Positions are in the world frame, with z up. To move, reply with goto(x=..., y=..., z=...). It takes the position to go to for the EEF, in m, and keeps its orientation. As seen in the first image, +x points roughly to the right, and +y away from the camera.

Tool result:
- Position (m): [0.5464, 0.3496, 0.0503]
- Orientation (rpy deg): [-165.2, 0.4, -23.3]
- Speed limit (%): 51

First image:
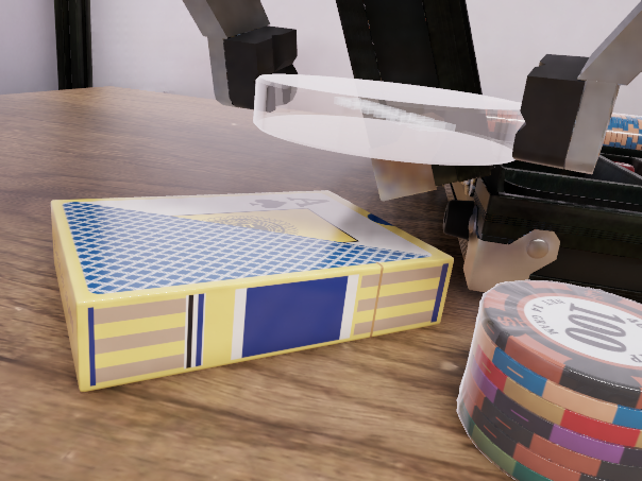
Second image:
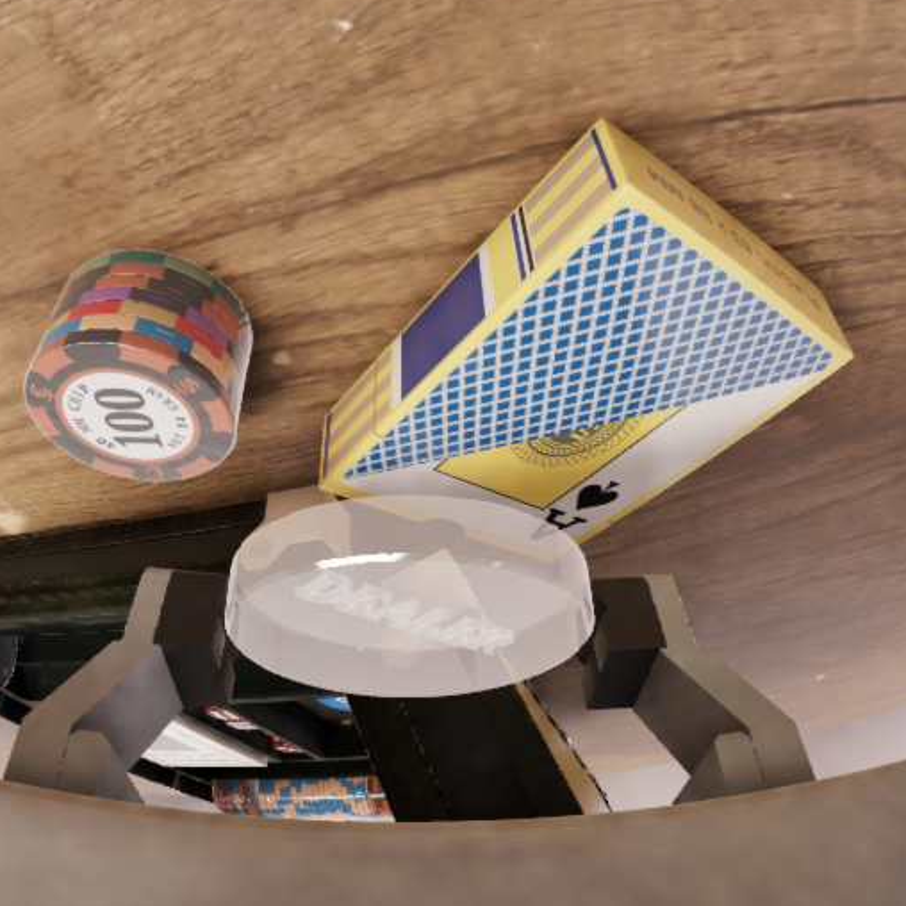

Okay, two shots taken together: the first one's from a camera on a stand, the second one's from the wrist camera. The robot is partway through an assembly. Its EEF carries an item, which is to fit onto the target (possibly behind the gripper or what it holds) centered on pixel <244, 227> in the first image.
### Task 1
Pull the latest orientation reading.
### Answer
[-165.2, 0.4, -23.3]
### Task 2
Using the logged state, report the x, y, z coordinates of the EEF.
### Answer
[0.5464, 0.3496, 0.0503]
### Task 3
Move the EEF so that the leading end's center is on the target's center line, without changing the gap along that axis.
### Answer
goto(x=0.5137, y=0.3566, z=0.0503)
